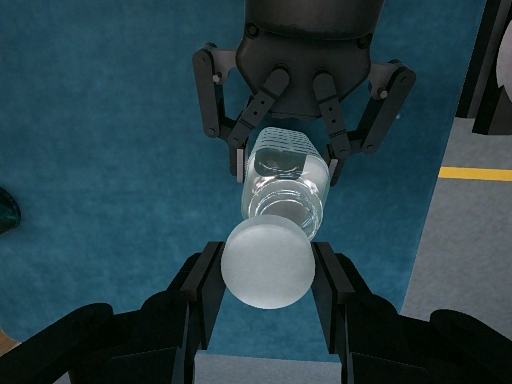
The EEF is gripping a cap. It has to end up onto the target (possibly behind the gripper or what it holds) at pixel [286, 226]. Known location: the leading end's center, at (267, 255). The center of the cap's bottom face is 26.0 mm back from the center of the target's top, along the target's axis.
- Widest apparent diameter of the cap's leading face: 87 px
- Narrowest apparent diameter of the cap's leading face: 78 px
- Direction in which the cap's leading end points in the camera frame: [0.06, -0.25, 0.97]

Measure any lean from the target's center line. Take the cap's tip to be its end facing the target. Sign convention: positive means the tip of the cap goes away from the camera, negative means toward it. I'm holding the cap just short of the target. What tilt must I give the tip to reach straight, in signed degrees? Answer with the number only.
-7

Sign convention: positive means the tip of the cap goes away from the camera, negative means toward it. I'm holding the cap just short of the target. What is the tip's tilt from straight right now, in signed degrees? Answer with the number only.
7
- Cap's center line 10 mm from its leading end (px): (267, 267)
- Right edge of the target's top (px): (316, 226)
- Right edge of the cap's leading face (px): (312, 255)
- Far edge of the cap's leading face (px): (269, 292)
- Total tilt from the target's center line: 7°
